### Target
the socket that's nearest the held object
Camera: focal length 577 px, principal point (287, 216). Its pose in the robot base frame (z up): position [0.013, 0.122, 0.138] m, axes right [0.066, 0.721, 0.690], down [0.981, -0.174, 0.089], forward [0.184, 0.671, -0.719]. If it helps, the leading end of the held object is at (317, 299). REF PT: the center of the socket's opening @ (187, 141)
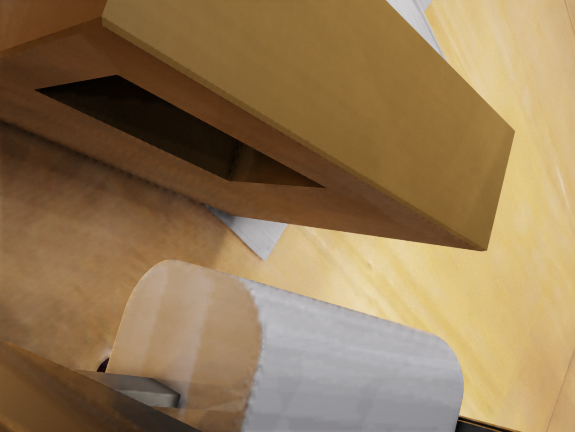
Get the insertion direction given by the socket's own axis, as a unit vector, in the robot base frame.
[-0.89, 0.47, 0.00]
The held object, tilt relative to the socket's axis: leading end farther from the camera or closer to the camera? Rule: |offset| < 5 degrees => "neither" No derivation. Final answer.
neither
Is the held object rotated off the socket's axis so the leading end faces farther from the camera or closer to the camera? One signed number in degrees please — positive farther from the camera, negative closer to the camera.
-1
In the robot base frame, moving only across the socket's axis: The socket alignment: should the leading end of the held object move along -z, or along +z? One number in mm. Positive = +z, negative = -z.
-27.9
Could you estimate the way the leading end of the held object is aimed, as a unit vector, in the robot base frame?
[-0.89, 0.45, 0.00]
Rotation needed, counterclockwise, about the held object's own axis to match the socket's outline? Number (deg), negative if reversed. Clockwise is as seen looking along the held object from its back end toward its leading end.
-1
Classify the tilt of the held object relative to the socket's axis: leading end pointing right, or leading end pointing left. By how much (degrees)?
1 degree left
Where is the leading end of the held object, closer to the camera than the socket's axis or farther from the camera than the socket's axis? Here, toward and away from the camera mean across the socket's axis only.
Closer
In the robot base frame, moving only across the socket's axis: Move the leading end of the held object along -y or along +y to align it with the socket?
-y
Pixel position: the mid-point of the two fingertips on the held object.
(198, 395)
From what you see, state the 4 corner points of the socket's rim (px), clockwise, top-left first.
(33, 89), (117, 74), (327, 188), (228, 180)
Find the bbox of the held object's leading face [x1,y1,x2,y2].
[155, 253, 454, 338]
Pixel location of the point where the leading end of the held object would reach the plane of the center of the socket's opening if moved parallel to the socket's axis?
(353, 168)
